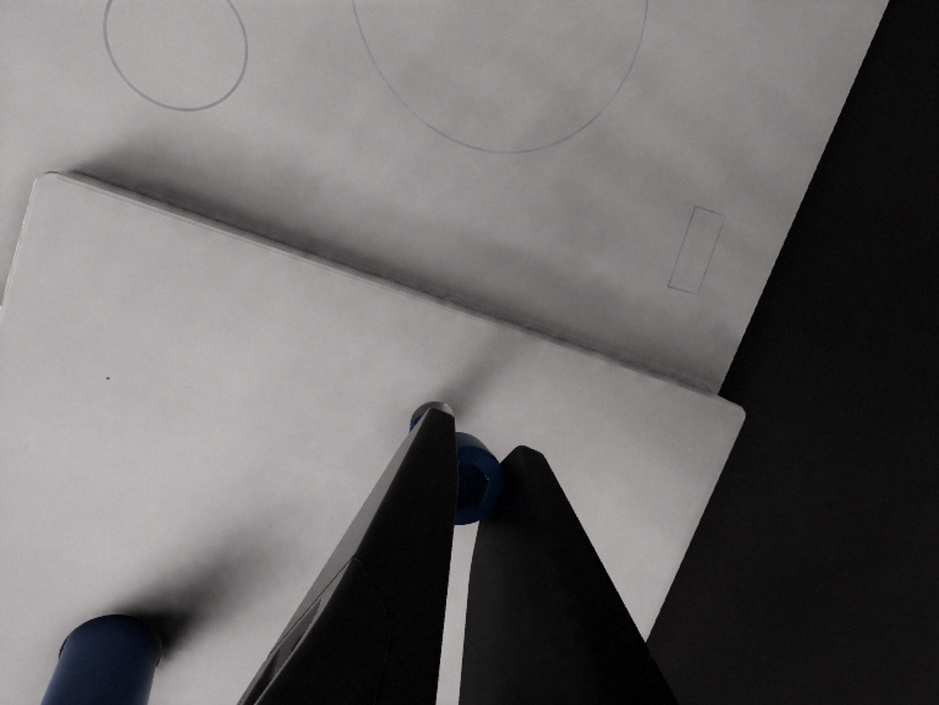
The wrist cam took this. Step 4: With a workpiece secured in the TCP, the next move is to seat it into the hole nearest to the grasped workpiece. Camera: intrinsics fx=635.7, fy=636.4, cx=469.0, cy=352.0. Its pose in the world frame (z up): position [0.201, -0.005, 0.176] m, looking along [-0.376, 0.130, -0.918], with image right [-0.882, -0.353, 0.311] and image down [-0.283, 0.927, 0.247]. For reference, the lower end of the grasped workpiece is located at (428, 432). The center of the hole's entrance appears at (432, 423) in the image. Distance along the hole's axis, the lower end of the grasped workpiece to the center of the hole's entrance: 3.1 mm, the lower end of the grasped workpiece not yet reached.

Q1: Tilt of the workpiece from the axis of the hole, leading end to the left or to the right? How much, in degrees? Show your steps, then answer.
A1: Leading end at (428, 432)
20 mm back along its center line: (452, 466)
If it were straight, that would be at (459, 476)
The difference has a component of 6.2 px to the left
At about 5.86 px/mm, that's 6.2 / 5.86 = 1.1 mm
Its rear end leans asin(1.1 / 20) = 3° that way, so its leading end points to the right
Answer: right, 3°
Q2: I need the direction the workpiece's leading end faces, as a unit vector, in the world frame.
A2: [-0.08, 0.06, -0.99]
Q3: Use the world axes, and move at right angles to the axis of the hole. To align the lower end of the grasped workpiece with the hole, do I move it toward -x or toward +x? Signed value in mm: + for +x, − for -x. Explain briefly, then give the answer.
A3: Move to the right ≈ 1.7 mm, along [-0.93, -0.37, 0.00]
Move toward the bottom of the picture ≈ -0.5 mm, along [-0.37, 0.93, 0.00]
x: 1.7 × -0.93 + -0.5 × -0.37 = -1.4 mm
Answer: -1.4
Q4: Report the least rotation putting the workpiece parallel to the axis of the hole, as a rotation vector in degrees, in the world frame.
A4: [-4, -5, 0]
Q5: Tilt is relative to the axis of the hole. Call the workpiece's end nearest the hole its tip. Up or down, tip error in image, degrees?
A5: Down 5°
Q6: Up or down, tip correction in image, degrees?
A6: Up 5°
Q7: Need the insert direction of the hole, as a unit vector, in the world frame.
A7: [0.00, 0.00, -1.00]
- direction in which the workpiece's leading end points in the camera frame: [-0.26, -0.16, 0.95]
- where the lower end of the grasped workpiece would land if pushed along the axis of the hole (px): (424, 426)
